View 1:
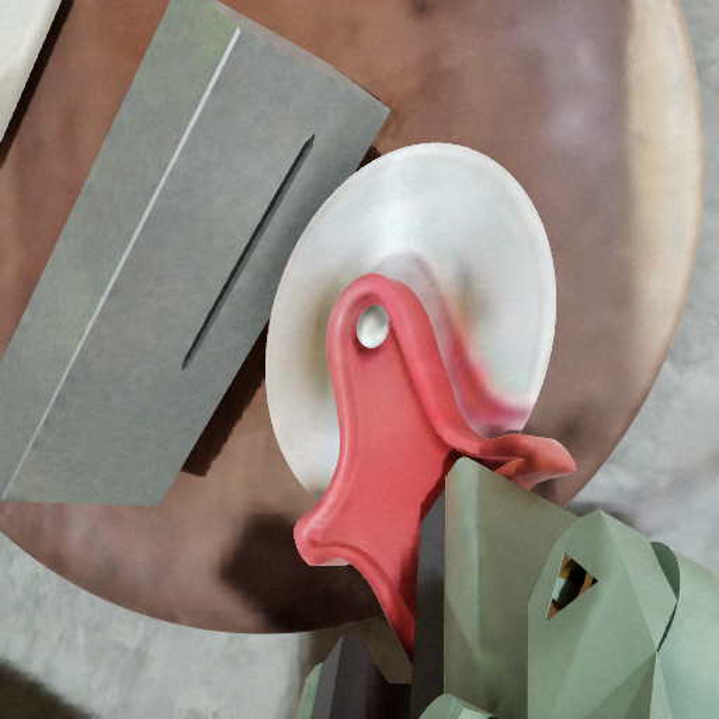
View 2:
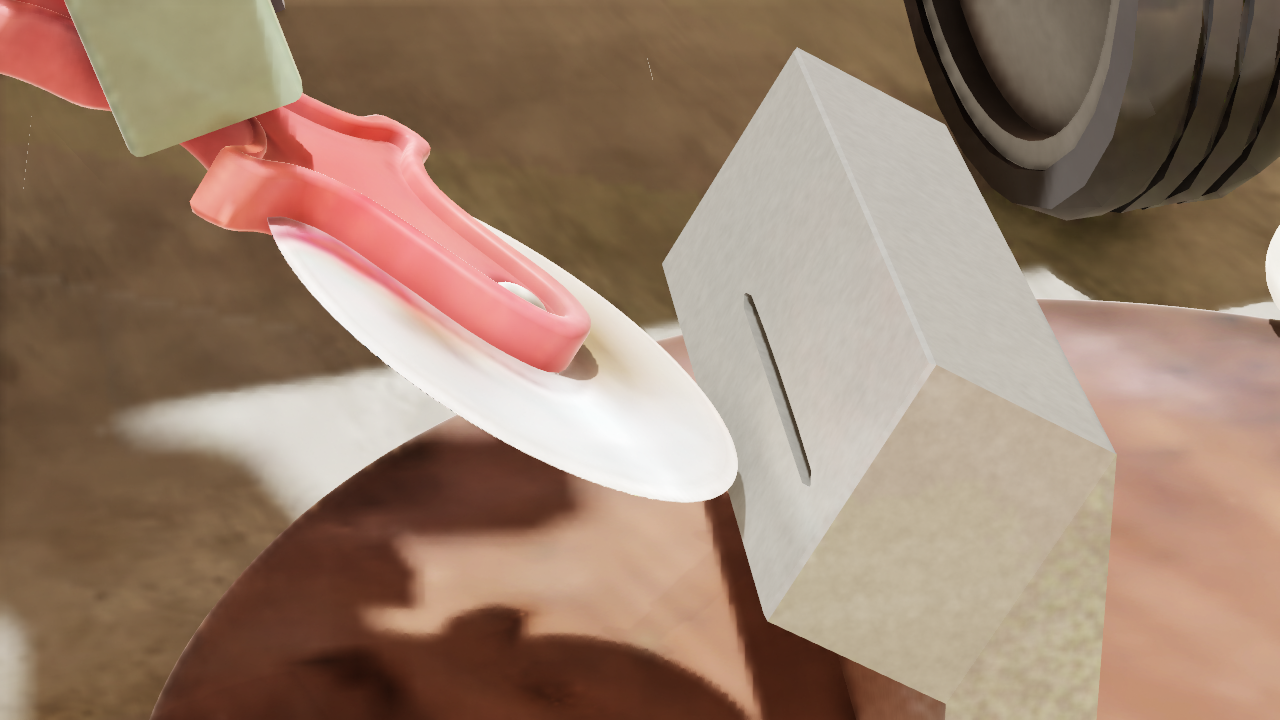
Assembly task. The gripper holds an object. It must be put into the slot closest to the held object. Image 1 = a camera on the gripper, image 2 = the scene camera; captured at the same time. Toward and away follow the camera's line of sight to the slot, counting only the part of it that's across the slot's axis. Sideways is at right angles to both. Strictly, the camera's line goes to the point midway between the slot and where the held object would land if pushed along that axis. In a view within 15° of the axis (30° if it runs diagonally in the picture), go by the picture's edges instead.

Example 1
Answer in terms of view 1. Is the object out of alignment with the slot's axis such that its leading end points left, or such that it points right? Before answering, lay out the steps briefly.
Leading end at [304, 230]
50 mm back along its center line: [428, 379]
If it were straight, that would be at [441, 372]
The difference has a component of 14.7 px left
At about 5.8 px/mm, that's 14.7 / 5.8 = 2.5 mm
Its rear end leans asin(2.5 / 50) = 3° that way, so its leading end points right
Answer: Right

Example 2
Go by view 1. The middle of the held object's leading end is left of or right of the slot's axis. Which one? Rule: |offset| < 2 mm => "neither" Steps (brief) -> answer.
Leading end at [304, 230], slot at [244, 258]
Gap along the axis ≈ 4.0 mm
Pushed straight in, it lands at [295, 221]
Its miss has a component of 63.5 px right
Scale that way ≈ 4.71 px/mm
Offset = 63.5 / 4.71 = 13.5 mm
Answer: Right

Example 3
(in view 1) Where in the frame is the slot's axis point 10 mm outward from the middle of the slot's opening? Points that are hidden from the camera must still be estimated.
[264, 284]

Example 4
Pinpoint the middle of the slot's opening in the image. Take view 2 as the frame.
[776, 383]

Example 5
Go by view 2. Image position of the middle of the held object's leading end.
[735, 452]

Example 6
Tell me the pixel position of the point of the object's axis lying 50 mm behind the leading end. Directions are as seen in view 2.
[409, 275]

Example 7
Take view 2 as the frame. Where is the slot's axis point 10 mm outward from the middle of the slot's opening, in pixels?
[712, 352]

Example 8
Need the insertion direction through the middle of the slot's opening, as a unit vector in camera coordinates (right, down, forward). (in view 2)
[0.86, 0.42, 0.30]

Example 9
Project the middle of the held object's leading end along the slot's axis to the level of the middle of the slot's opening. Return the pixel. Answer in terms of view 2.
[761, 464]
